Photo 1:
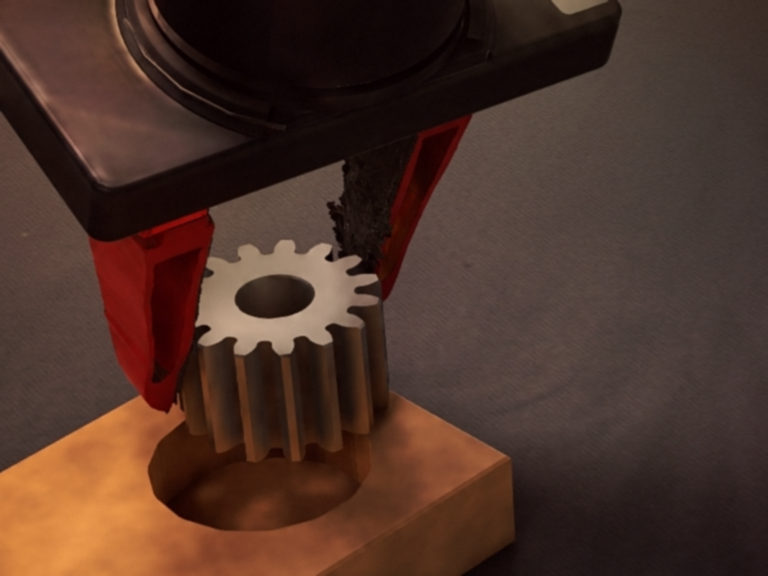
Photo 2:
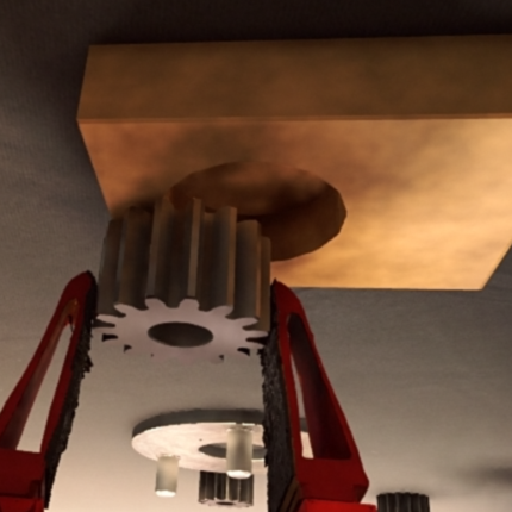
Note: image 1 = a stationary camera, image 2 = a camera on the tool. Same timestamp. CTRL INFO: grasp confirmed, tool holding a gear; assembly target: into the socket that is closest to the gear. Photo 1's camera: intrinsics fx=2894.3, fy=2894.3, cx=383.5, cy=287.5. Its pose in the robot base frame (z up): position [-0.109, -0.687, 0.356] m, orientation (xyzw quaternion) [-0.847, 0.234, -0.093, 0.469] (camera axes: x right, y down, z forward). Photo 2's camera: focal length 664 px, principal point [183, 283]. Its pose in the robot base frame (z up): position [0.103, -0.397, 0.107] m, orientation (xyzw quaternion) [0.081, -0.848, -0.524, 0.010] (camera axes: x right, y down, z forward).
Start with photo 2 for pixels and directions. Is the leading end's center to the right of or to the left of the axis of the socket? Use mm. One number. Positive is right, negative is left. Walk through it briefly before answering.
Leading end at [186, 243], socket at [251, 218]
Gap along the axis ≈ 0.6 mm
Pushed straight in, it lands at [187, 241]
Its miss has a component of 63.2 px left
Scale that way ≈ 4.05 px/mm
Offset = 63.2 / 4.05 = 15.6 mm
Final answer: -15.6

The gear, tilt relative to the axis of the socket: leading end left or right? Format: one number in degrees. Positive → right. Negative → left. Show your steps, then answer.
Leading end at [186, 243]
20 mm back along its center line: [181, 314]
If it were straight, that would be at [181, 314]
The difference has a component of 0.3 px right
At about 4.12 px/mm, that's 0.3 / 4.12 = 0.1 mm
Its back end leans asin(0.1 / 20) = 0° that way
Final answer: 0

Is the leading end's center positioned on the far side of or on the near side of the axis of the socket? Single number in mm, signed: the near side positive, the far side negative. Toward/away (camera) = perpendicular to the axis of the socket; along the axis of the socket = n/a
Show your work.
Photo 2: leading end at [186, 243], socket at [251, 218]
Photo 1: leading end at [286, 401], socket at [260, 462]
Let g be the gap along the axis, d the offset away from photo 2's camera, and s the offset to the right in photo 2
s ≈ -15.6 mm
In photo 2 it looks 6.6 mm out along the axis: 0.84 g + 0.54 d + 0.03 s = 6.6
In photo 1 it looks 6.5 mm across the axis (right is positive): -0.54 d - 0.84 s = 6.5
Solving: g = 0.6 mm, d = 12.2 mm
Final answer: -12.2
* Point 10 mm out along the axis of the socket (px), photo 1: [255, 420]
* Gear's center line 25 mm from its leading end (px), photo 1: [274, 297]
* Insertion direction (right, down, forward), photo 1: [0.06, 0.84, 0.54]
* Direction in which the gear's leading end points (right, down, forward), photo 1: [0.07, 0.84, 0.54]
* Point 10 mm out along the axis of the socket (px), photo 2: [250, 254]
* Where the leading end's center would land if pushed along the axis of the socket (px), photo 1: [286, 404]

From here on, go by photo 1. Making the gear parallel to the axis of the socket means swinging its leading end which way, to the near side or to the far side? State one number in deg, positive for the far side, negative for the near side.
0
